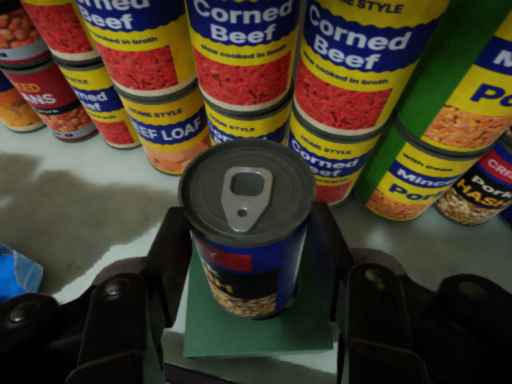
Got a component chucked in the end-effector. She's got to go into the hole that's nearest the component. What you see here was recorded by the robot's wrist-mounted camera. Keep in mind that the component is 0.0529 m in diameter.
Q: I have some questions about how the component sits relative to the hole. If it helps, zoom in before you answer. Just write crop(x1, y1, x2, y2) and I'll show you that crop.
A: crop(150, 150, 370, 370)
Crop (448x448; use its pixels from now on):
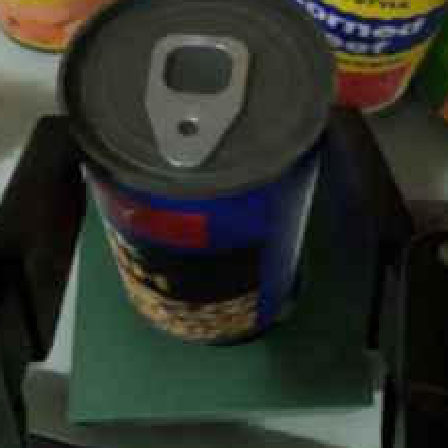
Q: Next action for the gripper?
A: Swing the component's upper end 7.7° to the near side, pivoting on its leading end. Move the component 4.1 mm right and 3.7 mm to the far side. Then guide it straight in.
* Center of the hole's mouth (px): [222, 252]
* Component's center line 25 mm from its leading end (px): [206, 210]
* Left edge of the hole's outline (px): [134, 256]
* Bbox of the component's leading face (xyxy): [118, 172, 298, 345]
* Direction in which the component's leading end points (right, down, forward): [0.02, 0.63, 0.77]
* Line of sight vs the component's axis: 24.1°
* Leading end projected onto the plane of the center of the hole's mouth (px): [209, 264]
